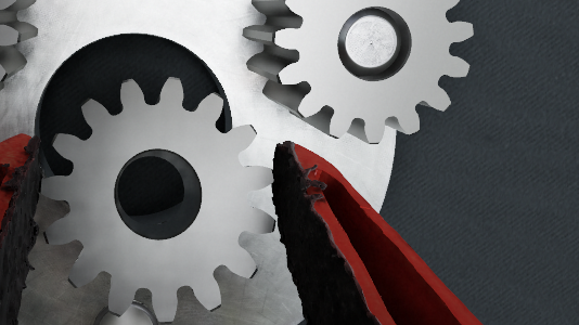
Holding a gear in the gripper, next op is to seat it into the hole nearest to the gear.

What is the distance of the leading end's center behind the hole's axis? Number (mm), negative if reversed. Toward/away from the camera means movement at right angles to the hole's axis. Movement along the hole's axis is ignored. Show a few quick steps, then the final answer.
Leading end at [150, 190], hole at [133, 132]
Gap along the axis ≈ 17.7 mm
Pushed straight in, it lands at [145, 166]
Its miss has a component of 36.1 px away from the viewer
Scale that way ≈ 3.8 px/mm
Offset = 36.1 / 3.8 = 9.5 mm
Answer: +9.5
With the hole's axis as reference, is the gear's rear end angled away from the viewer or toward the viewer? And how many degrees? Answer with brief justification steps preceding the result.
Leading end at [150, 190]
20 mm back along its center line: [156, 192]
If it were straight, that would be at [158, 227]
The difference has a component of 32.3 px toward the viewer
At about 5.19 px/mm, that's 32.3 / 5.19 = 6.2 mm
Its rear end leans asin(6.2 / 20) = 18° that way, so its leading end points away from the viewer
Answer: toward, 18 deg
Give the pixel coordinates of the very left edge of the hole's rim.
[36, 151]
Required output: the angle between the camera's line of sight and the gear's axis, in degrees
3 deg
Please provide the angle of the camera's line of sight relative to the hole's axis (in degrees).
14 deg
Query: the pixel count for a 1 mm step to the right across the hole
3.9
